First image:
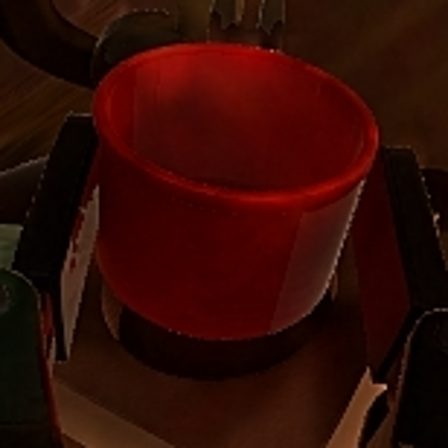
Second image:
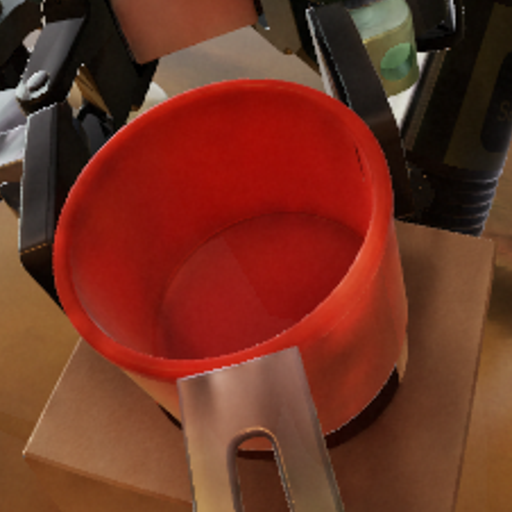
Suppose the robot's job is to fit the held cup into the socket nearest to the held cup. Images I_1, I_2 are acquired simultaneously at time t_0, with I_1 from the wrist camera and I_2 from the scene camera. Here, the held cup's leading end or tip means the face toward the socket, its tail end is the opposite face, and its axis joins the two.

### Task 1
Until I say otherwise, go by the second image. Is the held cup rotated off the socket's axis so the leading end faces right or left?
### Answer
right
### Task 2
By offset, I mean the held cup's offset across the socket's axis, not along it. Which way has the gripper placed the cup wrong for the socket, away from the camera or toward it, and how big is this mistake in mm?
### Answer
Toward the camera, 1.4 mm.
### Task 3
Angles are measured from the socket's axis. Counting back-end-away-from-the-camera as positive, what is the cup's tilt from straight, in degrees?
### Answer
-8 degrees
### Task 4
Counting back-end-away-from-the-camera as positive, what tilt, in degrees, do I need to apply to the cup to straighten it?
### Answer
8 degrees
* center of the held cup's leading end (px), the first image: (214, 250)
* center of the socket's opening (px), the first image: (217, 278)
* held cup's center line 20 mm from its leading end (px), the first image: (226, 175)
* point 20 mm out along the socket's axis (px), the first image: (205, 215)
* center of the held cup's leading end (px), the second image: (272, 321)
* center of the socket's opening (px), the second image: (274, 339)
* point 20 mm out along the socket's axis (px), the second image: (268, 270)
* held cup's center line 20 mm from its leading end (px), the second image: (241, 263)
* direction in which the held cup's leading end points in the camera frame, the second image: [0.09, 0.50, 0.86]
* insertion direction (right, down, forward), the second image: [-0.10, 0.65, 0.76]
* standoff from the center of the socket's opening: 7.8 mm
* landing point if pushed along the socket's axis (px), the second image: (274, 345)
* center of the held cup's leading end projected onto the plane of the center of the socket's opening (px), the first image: (218, 273)
